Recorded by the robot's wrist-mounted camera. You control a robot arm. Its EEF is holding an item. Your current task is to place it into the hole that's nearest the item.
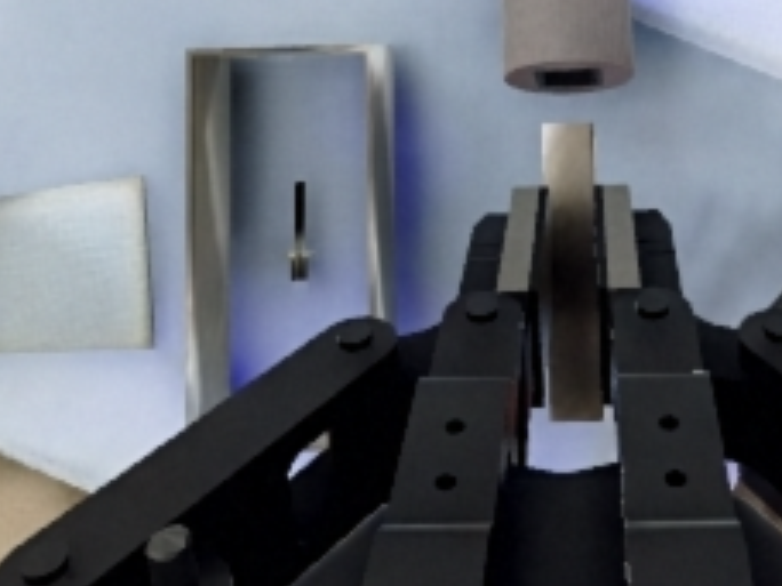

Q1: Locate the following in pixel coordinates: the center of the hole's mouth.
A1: [568, 78]

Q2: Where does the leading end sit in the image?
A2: [569, 128]

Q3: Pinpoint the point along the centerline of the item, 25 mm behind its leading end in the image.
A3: [573, 255]

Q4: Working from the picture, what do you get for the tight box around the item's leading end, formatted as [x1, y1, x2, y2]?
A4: [542, 121, 594, 134]

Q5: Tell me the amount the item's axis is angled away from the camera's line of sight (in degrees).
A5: 78°

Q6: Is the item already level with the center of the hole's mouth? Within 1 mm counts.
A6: No

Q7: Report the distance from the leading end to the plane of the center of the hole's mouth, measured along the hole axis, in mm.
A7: 11 mm

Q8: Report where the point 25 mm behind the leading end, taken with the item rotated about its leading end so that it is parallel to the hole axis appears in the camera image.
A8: [573, 255]

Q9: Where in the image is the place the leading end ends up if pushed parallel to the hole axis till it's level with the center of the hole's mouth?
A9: [567, 75]

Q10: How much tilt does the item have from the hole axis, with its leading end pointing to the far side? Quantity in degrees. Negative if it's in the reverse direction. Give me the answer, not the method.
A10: -1

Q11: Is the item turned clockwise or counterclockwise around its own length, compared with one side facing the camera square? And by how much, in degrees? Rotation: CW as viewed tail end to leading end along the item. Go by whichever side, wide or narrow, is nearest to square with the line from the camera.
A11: Hard to tell from this view: somewhere between 7° clockwise and 25° counterclockwise. A closer look or another angle would help.

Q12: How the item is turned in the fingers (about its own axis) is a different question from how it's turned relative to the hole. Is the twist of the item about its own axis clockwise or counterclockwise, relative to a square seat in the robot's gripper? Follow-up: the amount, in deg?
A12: Hard to tell from this view: probably between 20° clockwise and 12° counterclockwise. A closer look or another angle would help.

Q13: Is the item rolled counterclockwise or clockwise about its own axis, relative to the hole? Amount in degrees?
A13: Unclear from this view: somewhere between 21° clockwise and 12° counterclockwise. I'd look again from closer, or from another side.

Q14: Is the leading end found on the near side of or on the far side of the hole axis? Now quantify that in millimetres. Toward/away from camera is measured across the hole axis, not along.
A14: Unclear from this view: somewhere between 11 mm to the near side and 1 mm to the far side. I'd look again from closer, or from another side.
